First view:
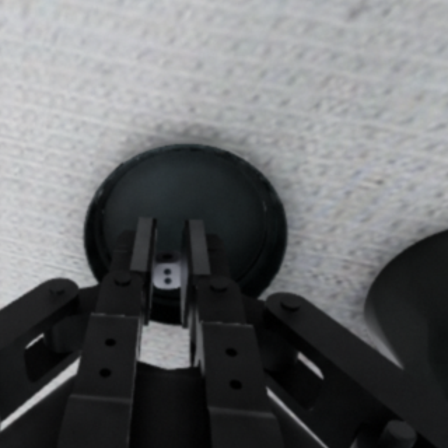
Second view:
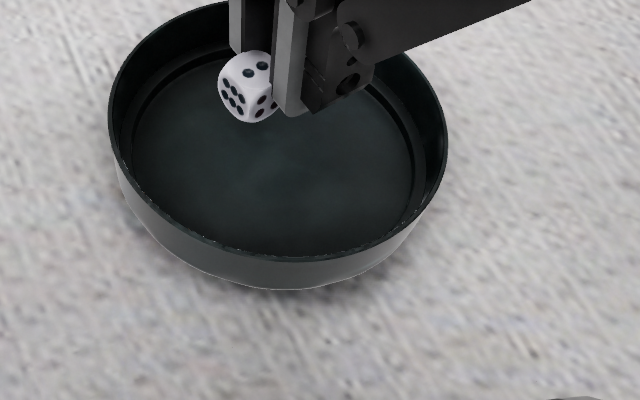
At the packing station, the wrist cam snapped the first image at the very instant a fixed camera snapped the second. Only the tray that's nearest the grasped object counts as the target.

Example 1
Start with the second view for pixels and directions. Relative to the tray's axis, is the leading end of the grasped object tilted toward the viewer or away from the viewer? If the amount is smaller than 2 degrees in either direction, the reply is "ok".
ok
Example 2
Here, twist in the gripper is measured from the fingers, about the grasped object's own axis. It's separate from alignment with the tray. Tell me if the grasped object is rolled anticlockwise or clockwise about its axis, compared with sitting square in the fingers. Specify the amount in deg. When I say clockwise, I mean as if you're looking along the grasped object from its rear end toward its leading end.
6 degrees anticlockwise
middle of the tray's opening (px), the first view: (181, 245)
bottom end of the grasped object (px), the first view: (168, 262)
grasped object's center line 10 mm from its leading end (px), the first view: (167, 274)
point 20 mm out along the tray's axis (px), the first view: (181, 268)
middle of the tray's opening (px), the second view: (282, 116)
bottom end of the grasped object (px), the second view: (250, 102)
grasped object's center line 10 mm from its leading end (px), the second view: (254, 73)
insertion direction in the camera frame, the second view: [-0.15, 0.58, 0.80]
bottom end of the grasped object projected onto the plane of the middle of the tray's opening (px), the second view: (248, 112)
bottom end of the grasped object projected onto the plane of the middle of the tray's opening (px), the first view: (168, 258)
